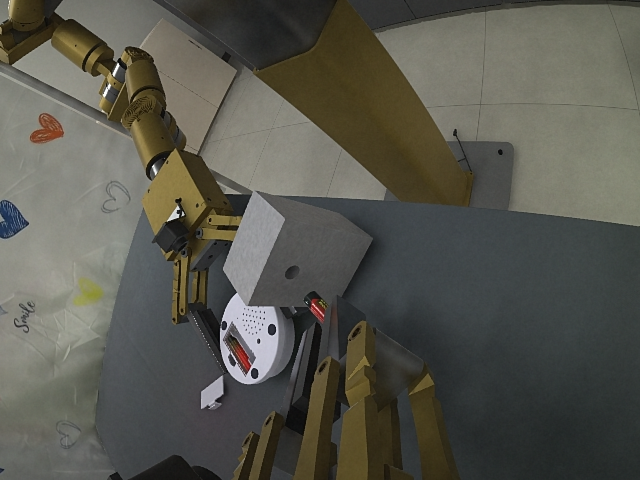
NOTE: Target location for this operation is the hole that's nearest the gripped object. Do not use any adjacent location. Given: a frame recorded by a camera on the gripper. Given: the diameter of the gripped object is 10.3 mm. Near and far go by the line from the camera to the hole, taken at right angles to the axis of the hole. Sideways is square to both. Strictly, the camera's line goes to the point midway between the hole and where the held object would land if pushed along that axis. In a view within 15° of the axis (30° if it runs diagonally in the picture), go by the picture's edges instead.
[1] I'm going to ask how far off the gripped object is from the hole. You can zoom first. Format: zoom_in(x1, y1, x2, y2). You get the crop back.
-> zoom_in(250, 230, 350, 330)
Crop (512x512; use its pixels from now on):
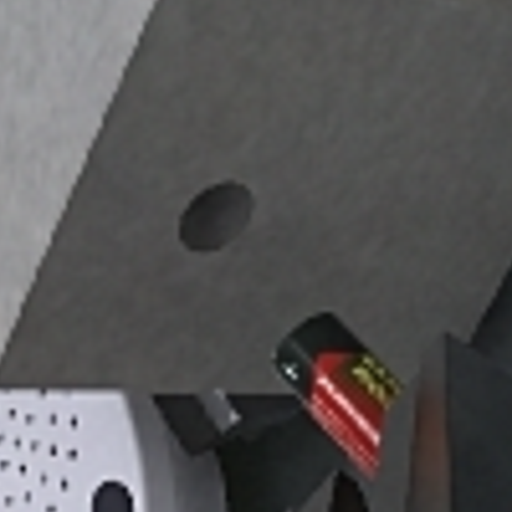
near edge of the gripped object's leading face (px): (286, 322)
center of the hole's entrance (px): (216, 217)
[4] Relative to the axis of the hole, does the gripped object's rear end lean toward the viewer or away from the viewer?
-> away
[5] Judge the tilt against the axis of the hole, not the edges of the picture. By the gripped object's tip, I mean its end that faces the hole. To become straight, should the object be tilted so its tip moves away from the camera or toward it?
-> It should be tilted so its tip moves away from the camera.
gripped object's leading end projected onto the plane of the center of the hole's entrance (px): (216, 243)
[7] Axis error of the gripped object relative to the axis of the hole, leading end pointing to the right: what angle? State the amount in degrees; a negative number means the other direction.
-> 0
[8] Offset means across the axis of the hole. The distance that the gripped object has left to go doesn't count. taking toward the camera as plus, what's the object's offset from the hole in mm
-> -3.8 mm
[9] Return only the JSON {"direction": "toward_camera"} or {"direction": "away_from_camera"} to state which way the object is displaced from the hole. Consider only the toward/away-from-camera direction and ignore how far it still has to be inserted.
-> {"direction": "away_from_camera"}
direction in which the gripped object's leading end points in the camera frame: [-0.63, -0.59, 0.50]
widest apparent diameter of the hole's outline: 87 px
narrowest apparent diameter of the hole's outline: 58 px
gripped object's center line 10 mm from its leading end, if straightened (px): (343, 385)
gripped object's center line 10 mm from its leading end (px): (349, 391)
